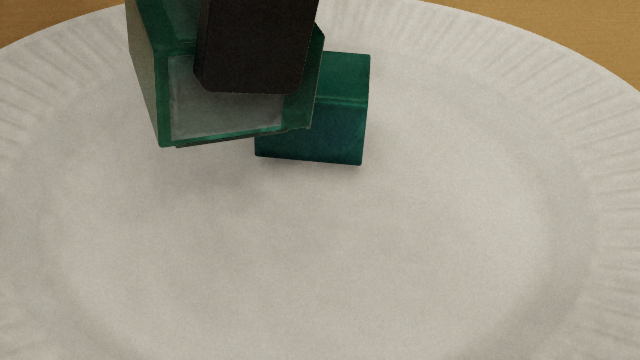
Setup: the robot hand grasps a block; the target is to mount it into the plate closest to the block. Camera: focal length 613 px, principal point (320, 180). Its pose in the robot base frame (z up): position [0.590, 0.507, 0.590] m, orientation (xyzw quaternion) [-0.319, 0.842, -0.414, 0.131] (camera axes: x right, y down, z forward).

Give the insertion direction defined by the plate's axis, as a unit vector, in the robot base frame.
[0.00, 0.00, -1.00]
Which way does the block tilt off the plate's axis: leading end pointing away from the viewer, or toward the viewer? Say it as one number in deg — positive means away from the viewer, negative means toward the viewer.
5.2
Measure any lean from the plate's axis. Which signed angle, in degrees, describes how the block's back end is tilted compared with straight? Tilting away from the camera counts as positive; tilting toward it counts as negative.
-5.2°
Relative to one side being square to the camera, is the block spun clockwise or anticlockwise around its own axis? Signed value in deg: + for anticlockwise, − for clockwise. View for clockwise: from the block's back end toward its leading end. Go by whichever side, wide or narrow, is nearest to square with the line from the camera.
15.9
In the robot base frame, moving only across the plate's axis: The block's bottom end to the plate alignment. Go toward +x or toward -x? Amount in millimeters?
17 mm -x
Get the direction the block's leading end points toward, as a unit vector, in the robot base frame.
[0.13, 0.00, -0.99]
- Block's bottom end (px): (216, 91)
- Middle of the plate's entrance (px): (303, 164)
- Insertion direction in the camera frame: [-0.04, 0.78, 0.62]
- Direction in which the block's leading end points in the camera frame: [-0.14, 0.72, 0.68]
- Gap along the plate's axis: 24 mm
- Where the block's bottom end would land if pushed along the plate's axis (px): (221, 165)
